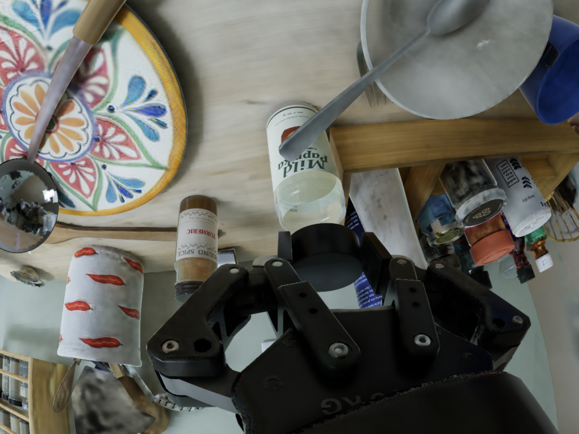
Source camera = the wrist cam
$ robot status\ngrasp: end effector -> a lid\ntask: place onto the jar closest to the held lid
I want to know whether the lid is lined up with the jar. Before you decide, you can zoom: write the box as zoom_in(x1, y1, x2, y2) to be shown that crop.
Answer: zoom_in(240, 170, 390, 320)
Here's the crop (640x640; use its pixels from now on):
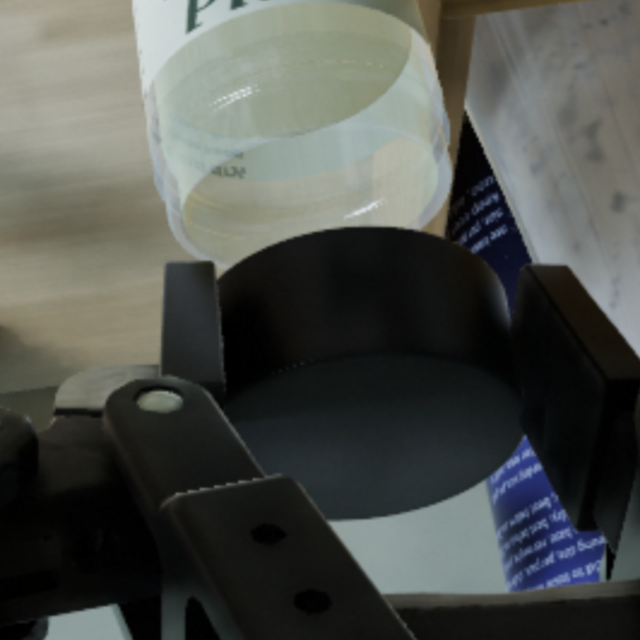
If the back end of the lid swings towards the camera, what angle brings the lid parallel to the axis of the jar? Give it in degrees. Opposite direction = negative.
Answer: -11
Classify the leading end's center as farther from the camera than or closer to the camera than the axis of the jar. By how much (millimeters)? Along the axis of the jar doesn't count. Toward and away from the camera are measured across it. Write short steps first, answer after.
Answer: Leading end at (349, 329), jar at (312, 206)
Gap along the axis ≈ 15.7 mm
Pushed straight on, it lands at (332, 240)
Its miss has a component of 37.3 px farther from the camera
Scale that way ≈ 3.15 px/mm
Offset = 37.3 / 3.15 = 11.8 mm
=> farther, 11.8 mm
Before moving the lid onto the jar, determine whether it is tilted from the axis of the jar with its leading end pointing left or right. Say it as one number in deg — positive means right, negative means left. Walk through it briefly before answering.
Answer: Leading end at (349, 329)
20 mm back along its center line: (362, 441)
If it were straight, that would be at (372, 451)
The difference has a component of 8.6 px left
At about 6.88 px/mm, that's 8.6 / 6.88 = 1.2 mm
Its back end leans asin(1.2 / 20) = 3° that way, so its leading end points right
=> 3
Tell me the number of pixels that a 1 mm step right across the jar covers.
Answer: 6.6
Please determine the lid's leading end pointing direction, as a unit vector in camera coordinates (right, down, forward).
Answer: [-0.02, -0.74, 0.67]
